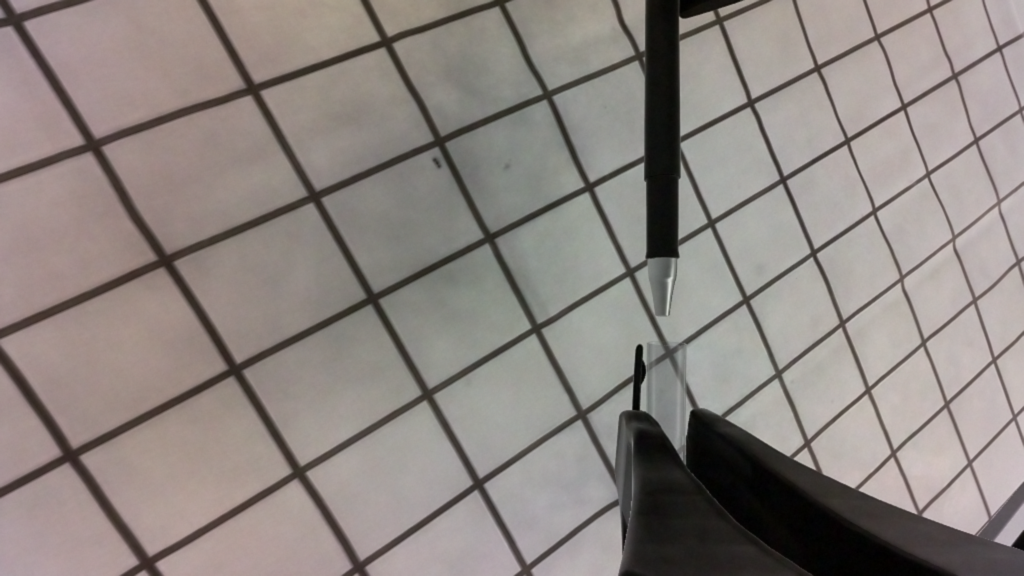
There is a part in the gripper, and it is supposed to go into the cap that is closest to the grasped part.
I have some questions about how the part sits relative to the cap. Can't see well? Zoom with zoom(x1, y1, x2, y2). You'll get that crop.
zoom(570, 220, 740, 390)
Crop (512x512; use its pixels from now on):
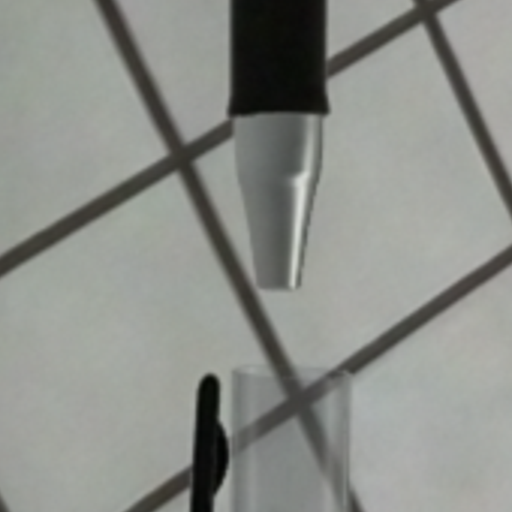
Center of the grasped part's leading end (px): [278, 290]
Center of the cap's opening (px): [290, 371]
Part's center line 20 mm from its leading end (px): [277, 64]
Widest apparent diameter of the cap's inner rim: 112 px
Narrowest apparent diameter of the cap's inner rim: 12 px
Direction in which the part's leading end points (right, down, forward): [-0.01, 1.00, -0.04]
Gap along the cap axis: 6.8 mm
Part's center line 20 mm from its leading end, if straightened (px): [280, 63]
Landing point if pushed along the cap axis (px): [277, 367]

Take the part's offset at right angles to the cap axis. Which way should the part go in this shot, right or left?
It should go right.

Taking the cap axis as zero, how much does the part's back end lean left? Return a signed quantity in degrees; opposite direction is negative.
1

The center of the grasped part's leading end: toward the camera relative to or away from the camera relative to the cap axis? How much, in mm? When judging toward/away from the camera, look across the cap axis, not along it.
Can't tell exactly from this view: somewhere between 3.0 mm toward and 7.0 mm away. A closer look or another angle would help.
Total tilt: 2 deg
